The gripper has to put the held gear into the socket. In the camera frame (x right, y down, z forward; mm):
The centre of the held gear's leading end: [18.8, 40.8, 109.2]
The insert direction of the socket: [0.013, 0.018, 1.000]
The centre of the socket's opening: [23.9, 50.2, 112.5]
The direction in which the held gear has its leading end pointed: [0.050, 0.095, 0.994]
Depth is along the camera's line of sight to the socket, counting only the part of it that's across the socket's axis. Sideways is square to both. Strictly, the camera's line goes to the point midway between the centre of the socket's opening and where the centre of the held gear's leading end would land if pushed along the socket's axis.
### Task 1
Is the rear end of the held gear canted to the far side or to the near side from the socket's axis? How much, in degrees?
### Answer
near side, 5 degrees
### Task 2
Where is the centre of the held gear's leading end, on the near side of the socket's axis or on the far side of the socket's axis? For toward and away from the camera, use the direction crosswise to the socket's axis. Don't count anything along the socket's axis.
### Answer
near side
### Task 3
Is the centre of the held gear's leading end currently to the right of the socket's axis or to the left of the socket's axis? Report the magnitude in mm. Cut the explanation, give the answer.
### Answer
left, 0.7 mm
